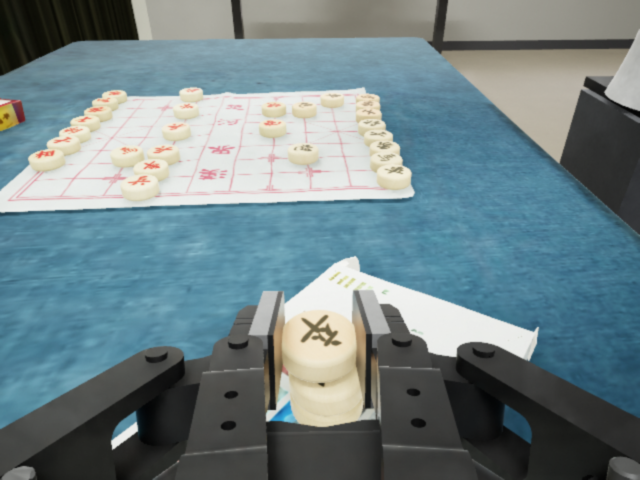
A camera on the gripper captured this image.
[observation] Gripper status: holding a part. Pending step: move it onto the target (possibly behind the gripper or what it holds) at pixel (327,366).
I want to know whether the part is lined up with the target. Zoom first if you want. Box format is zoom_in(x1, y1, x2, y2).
zoom_in(250, 290, 400, 440)
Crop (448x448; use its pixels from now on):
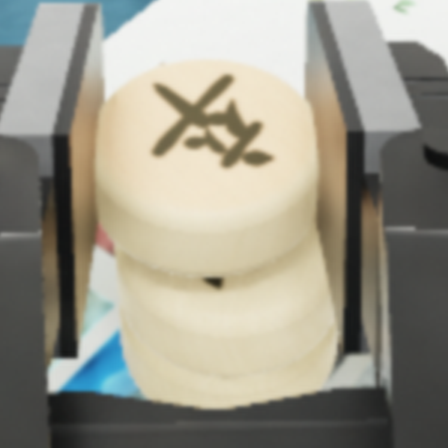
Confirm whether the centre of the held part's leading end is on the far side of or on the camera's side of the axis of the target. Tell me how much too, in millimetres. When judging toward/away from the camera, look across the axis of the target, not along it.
far side, 2.9 mm
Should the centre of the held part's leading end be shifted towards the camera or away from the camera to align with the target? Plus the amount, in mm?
towards, 2.9 mm
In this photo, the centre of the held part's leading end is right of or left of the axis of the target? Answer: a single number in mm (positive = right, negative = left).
-2.6
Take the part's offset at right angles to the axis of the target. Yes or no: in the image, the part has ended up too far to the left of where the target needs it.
Yes
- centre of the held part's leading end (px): [206, 194]
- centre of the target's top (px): [229, 228]
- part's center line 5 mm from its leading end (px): [206, 161]
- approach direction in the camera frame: [0.01, 0.84, 0.55]
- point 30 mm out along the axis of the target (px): [230, 18]
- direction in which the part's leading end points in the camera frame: [0.00, 0.85, 0.53]
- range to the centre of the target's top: 16.0 cm
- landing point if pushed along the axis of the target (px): [206, 208]
